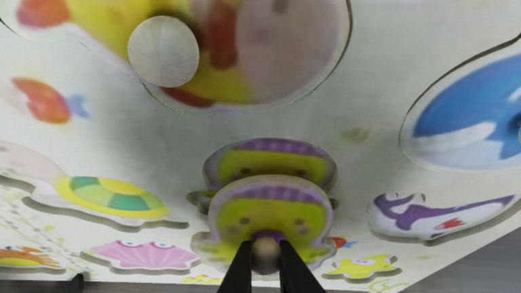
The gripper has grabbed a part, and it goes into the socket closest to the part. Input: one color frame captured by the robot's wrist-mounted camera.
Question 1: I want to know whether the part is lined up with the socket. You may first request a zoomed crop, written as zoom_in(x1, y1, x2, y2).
zoom_in(80, 13, 360, 293)
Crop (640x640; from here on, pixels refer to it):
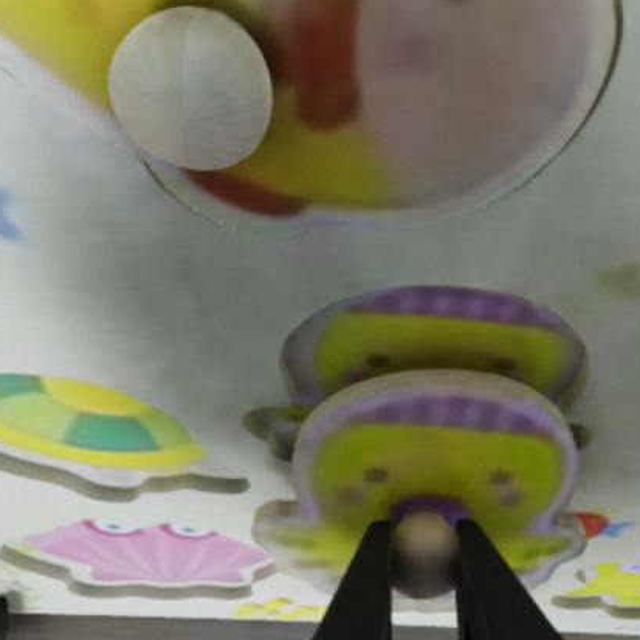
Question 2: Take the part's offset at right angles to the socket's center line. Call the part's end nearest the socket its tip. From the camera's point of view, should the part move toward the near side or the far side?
Toward the near side.
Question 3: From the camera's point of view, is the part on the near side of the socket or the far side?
The far side.
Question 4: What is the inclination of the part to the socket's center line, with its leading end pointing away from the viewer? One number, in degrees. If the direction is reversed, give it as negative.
13
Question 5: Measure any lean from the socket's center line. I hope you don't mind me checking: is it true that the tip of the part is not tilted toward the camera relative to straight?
Yes
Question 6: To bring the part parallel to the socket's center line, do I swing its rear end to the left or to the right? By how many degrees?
Left, 1°
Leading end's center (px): (426, 501)
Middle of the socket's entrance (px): (426, 412)
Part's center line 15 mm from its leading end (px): (431, 580)
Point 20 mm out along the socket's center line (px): (431, 528)
